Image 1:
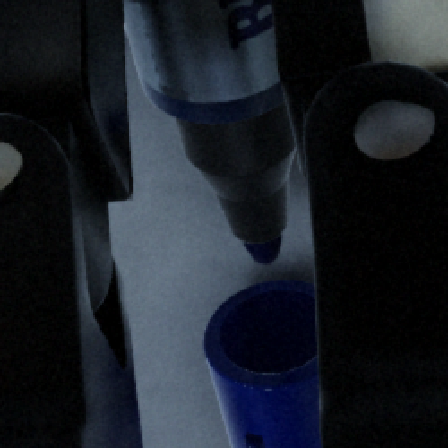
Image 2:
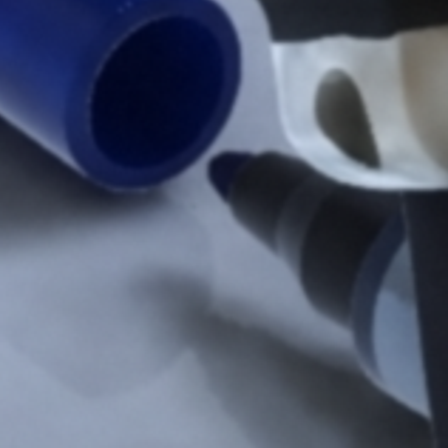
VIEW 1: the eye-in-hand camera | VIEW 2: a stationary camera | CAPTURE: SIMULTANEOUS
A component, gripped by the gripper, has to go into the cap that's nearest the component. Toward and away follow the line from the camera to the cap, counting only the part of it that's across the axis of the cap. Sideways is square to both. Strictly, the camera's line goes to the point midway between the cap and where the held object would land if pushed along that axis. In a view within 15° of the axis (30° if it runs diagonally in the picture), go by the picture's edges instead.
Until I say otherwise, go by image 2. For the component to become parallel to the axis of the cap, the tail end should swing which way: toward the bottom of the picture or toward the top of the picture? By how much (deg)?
Down, 3.5°

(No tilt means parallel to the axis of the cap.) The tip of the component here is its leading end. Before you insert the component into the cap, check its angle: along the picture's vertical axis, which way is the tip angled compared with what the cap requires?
Down

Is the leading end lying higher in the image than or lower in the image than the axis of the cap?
Lower

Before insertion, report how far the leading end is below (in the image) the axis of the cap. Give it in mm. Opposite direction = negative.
+2.2
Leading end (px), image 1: (267, 261)
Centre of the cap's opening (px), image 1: (275, 330)
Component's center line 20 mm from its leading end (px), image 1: (242, 140)
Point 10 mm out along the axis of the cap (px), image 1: (262, 271)
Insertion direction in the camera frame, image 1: [0.16, 0.75, 0.64]
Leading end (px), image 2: (213, 163)
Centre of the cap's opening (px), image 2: (156, 92)
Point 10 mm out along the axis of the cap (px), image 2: (227, 139)
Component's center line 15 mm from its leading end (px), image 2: (322, 223)
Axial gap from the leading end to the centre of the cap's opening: 9.2 mm
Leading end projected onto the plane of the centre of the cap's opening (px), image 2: (148, 120)
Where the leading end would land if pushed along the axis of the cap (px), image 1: (278, 315)

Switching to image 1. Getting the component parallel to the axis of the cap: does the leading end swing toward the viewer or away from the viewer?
Toward

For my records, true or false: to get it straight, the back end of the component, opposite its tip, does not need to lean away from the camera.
False
